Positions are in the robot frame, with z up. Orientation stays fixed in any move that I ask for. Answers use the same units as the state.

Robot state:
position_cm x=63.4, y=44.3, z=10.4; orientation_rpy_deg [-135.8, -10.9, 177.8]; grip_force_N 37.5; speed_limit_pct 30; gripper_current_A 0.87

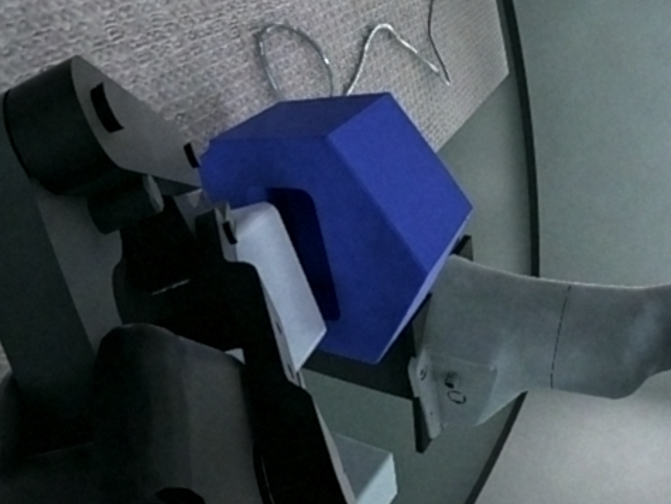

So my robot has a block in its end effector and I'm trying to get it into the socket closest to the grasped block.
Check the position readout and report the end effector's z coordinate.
10.4
